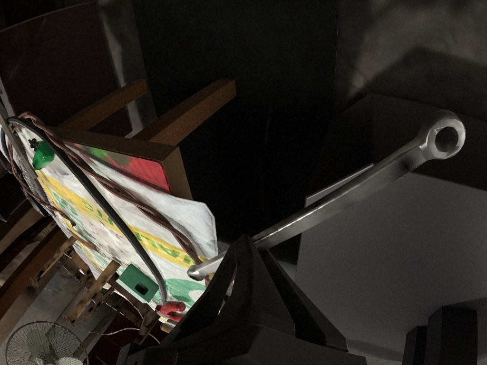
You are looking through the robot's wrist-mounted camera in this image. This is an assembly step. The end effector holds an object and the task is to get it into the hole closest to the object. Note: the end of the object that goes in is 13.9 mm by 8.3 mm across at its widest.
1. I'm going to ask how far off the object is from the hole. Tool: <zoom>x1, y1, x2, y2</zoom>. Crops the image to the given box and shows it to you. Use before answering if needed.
<zoom>90, 200, 240, 350</zoom>
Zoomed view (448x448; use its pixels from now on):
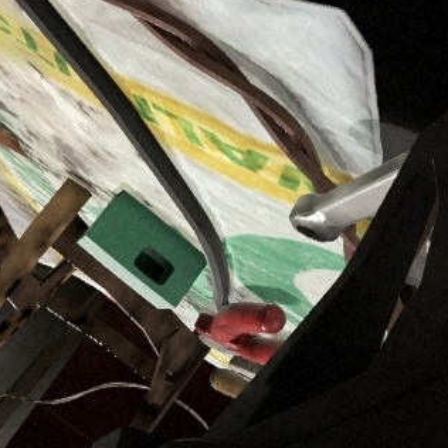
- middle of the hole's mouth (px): (154, 265)
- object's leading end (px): (304, 224)
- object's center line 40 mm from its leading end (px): (386, 187)
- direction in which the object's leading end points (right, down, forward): [-0.61, 0.49, 0.62]
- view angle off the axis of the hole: 12.1 degrees
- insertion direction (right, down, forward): [-0.55, 0.43, 0.72]

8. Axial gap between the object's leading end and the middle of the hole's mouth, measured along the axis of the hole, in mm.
Unclear when looking along the axis: probably 178 to 219 mm. A look from the side would settle it.
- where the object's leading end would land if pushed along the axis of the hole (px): (153, 266)
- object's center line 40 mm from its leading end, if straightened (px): (374, 202)

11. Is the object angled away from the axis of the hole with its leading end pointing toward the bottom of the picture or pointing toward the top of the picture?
down

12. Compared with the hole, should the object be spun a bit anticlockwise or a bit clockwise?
clockwise
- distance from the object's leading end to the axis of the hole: 0.5 mm
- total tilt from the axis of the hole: 7.3 degrees
